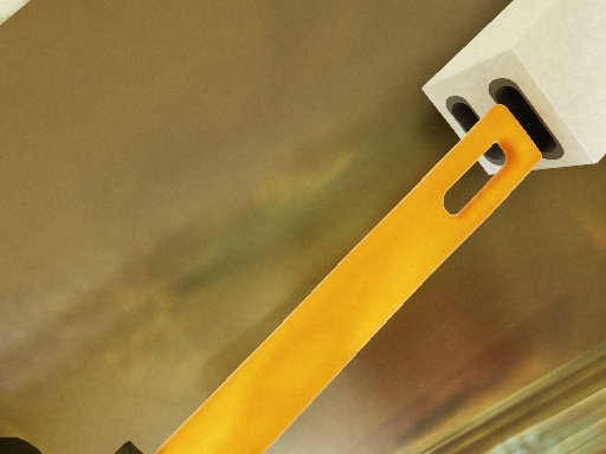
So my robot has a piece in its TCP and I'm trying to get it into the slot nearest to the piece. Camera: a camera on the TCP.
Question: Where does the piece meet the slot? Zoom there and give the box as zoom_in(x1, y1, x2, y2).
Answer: zoom_in(286, 0, 606, 320)
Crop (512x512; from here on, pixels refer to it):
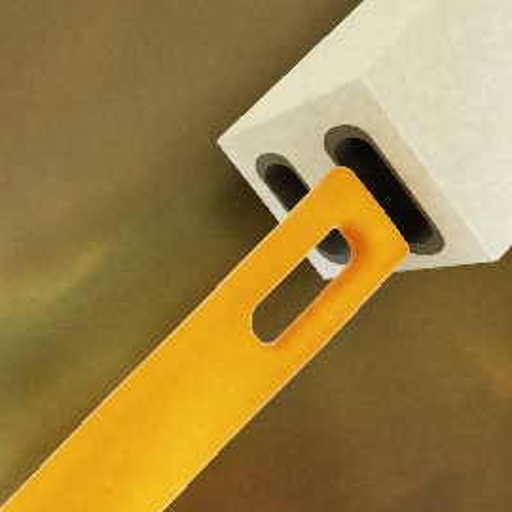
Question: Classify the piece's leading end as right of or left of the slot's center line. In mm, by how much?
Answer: 1 mm right
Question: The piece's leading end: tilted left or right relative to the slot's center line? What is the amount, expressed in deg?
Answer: 0.9° left
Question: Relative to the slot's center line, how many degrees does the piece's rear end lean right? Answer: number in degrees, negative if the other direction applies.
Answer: 0.9
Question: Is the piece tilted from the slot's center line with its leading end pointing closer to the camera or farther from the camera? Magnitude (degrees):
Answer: 0.9° farther
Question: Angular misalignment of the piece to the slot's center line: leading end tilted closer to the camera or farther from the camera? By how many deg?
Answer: 0.9° farther
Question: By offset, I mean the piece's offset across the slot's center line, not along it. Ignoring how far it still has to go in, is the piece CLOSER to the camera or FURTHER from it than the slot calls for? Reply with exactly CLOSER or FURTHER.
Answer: CLOSER
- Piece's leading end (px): (375, 207)
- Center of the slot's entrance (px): (383, 192)
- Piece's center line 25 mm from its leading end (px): (284, 302)
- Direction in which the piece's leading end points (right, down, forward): [0.70, -0.69, 0.19]
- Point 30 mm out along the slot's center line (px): (274, 302)
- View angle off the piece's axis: 56.9°
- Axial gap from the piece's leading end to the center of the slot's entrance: 5 mm
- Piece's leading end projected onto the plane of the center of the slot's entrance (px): (394, 187)
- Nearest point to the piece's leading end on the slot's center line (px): (364, 211)
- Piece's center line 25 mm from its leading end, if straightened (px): (282, 301)
